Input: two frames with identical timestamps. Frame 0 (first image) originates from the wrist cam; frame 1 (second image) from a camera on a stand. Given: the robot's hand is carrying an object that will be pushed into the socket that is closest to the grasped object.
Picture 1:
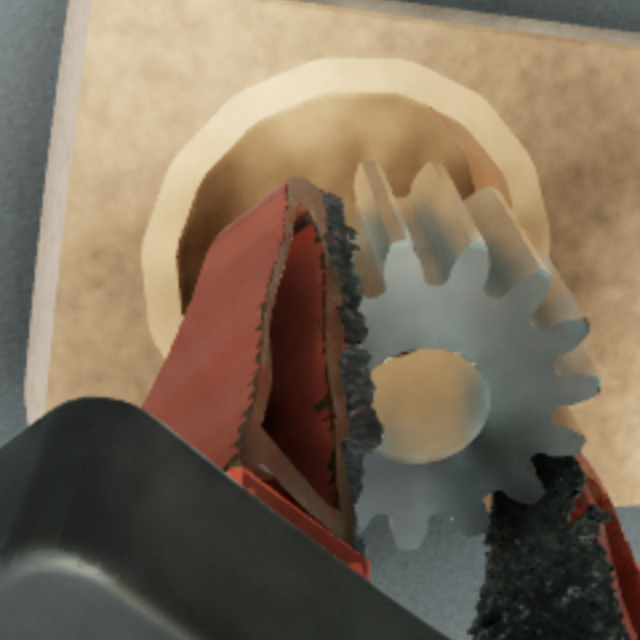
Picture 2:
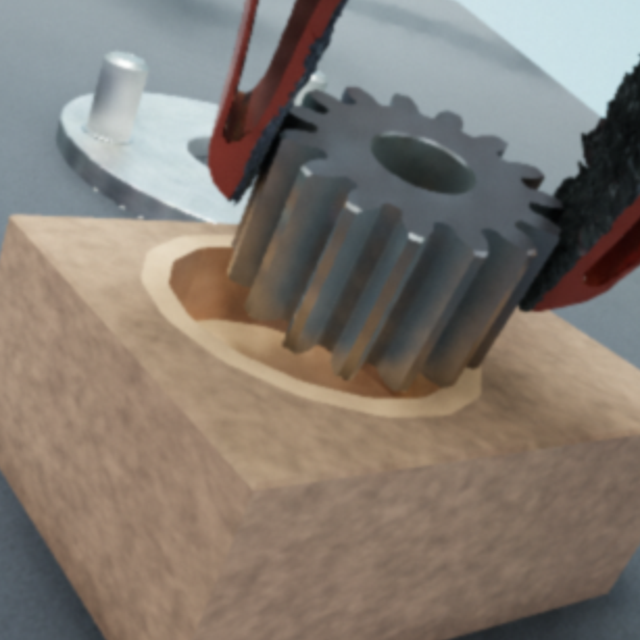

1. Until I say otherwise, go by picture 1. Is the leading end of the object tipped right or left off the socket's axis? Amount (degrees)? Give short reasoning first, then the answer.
Leading end at [388, 307]
20 mm back along its center line: [414, 383]
If it were straight, that would be at [440, 358]
The difference has a component of 24.7 px left
At about 8.16 px/mm, that's 24.7 / 8.16 = 3.0 mm
Its back end leans asin(3.0 / 20) = 9° that way, so its leading end points right
Answer: Right, 9 degrees
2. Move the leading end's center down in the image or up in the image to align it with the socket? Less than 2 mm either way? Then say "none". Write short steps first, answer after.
Leading end at [388, 307], socket at [354, 265]
Gap along the axis ≈ 5.4 mm
Pushed straight in, it lands at [376, 295]
Its miss has a component of 31.4 px down in the image
Scale that way ≈ 7.03 px/mm
Offset = 31.4 / 7.03 = 4.5 mm
Answer: Up
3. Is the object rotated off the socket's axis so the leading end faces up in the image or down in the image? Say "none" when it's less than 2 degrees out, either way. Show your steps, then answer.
Leading end at [388, 307]
20 mm back along its center line: [414, 383]
If it were straight, that would be at [440, 358]
The difference has a component of 23.7 px down in the image
At about 7.78 px/mm, that's 23.7 / 7.78 = 3.0 mm
Its back end leans asin(3.0 / 20) = 9° that way, so its leading end points up in the image
Answer: Up
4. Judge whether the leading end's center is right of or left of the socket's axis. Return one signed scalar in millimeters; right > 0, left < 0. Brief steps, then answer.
Leading end at [388, 307], socket at [354, 265]
Gap along the axis ≈ 5.4 mm
Pushed straight in, it lands at [376, 295]
Its miss has a component of 21.7 px right
Scale that way ≈ 7.21 px/mm
Offset = 21.7 / 7.21 = 3.0 mm
Answer: 3.0
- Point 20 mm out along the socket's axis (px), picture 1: [401, 311]
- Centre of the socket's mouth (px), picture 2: [311, 314]
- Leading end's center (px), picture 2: [355, 297]
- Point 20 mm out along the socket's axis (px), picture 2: [357, 201]
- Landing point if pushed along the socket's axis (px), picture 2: [343, 326]
